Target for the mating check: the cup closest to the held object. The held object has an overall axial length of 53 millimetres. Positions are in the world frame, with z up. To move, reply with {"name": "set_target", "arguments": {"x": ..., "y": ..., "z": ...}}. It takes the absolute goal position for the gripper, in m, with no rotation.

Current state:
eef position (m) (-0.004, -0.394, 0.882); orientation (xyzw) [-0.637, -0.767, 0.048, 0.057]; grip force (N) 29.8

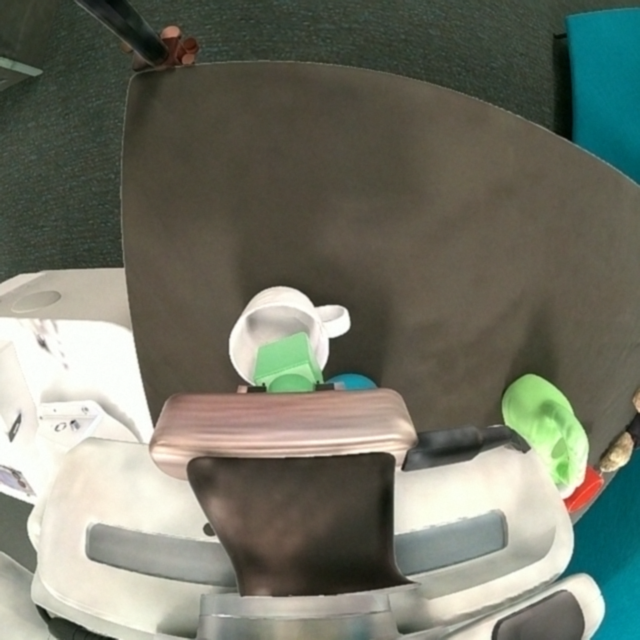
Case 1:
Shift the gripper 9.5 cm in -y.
{"name": "set_target", "arguments": {"x": -0.004, "y": -0.489, "z": 0.882}}
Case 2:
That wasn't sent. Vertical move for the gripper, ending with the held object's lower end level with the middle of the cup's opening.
{"name": "set_target", "arguments": {"x": -0.004, "y": -0.394, "z": 0.881}}
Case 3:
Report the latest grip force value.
29.8 N
